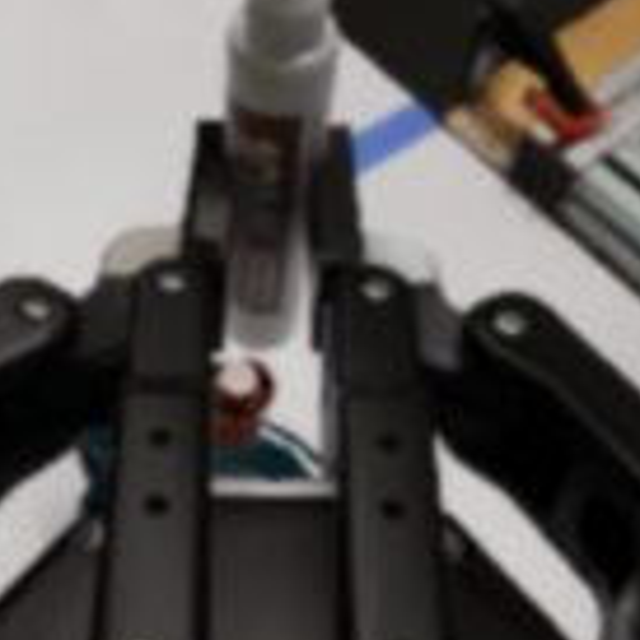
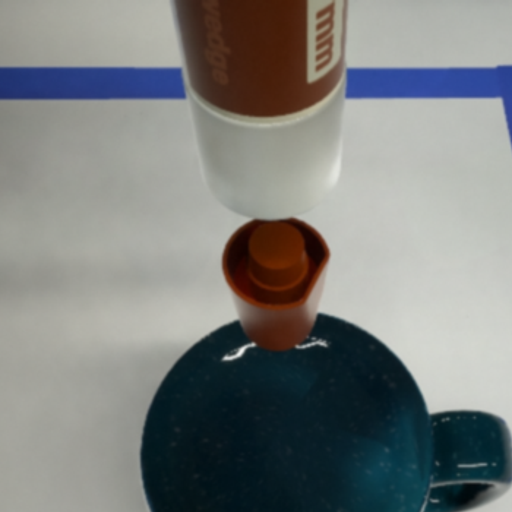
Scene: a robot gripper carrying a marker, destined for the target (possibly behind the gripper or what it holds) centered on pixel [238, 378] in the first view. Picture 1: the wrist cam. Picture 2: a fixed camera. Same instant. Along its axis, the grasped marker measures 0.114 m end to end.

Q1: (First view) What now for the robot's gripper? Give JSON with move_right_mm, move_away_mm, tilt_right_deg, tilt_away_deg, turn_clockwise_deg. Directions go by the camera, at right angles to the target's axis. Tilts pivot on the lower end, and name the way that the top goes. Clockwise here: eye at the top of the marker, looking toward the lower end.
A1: {"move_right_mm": -3.4, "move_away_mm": -2.2, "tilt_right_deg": 1, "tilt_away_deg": 3, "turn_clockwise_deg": 0}
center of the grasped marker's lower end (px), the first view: (260, 315)
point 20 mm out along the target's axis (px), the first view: (242, 336)
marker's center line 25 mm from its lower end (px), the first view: (265, 258)
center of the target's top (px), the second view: (276, 244)
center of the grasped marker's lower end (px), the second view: (271, 165)
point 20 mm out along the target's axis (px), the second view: (276, 169)
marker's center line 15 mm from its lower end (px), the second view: (265, 74)
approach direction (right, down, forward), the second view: [-0.08, 0.43, 0.90]
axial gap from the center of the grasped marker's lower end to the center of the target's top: 26.1 mm
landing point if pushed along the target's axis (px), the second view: (273, 265)
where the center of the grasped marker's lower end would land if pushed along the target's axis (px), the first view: (253, 371)
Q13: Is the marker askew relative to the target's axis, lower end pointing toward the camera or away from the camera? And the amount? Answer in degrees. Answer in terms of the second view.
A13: 3° toward
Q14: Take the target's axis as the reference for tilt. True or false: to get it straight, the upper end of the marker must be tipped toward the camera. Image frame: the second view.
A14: True
